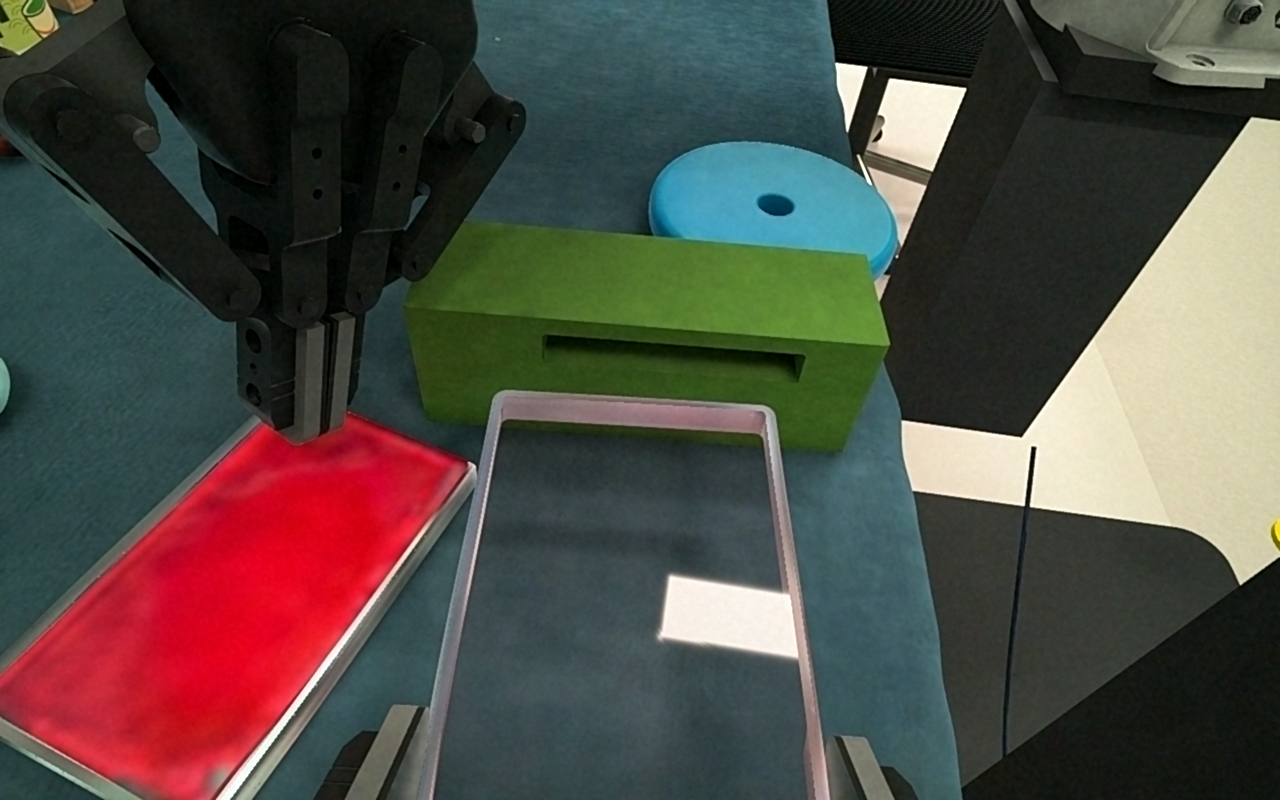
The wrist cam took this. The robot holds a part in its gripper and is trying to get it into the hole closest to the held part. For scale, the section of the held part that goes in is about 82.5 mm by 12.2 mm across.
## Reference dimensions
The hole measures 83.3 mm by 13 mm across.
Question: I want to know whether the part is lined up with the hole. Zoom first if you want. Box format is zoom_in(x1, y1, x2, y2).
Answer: zoom_in(240, 90, 940, 790)
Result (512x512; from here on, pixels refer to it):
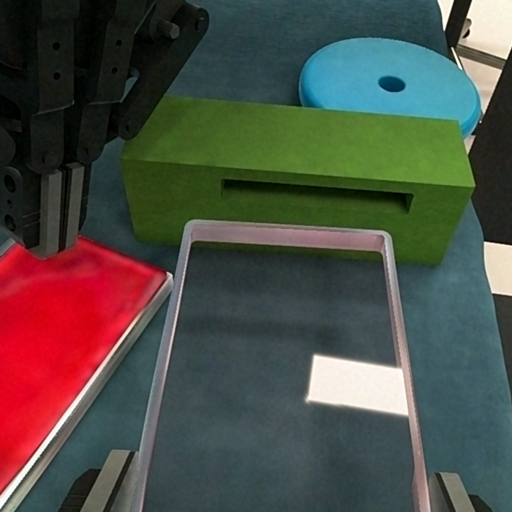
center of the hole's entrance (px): x=316, y=196
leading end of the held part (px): x=288, y=233
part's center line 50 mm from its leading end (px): x=285, y=340
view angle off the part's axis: 48°
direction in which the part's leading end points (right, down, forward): [0.02, -0.74, 0.67]
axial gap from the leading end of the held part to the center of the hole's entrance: 22.1 mm
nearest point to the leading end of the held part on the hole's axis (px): x=316, y=235
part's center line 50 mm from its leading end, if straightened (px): x=282, y=340
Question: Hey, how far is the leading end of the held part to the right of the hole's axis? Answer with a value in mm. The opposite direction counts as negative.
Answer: -11.4
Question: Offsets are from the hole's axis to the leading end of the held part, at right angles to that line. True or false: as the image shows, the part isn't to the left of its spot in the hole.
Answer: False
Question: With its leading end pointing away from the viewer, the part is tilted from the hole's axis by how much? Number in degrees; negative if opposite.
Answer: 0
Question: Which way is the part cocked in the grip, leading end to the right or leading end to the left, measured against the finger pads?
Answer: left
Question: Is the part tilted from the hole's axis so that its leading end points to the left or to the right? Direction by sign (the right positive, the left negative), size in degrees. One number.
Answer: -1
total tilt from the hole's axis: 1°
